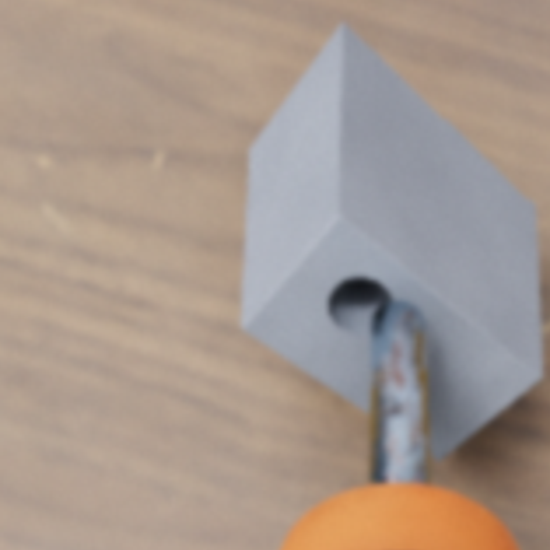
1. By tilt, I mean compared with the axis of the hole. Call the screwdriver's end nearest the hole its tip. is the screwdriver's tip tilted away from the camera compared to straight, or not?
yes
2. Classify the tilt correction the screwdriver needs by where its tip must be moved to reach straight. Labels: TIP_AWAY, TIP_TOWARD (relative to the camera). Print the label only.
TIP_TOWARD
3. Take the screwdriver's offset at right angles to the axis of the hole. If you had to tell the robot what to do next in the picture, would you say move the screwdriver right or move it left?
I'd say move it left.
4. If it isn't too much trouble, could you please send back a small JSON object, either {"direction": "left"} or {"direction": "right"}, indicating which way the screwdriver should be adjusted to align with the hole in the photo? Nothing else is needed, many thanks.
{"direction": "left"}
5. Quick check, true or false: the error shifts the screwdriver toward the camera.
False
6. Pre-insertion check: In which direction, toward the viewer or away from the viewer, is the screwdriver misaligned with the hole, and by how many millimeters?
Away from the viewer, 1.4 mm
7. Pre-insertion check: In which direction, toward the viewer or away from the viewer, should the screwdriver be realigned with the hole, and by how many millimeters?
Toward the viewer, 1.4 mm
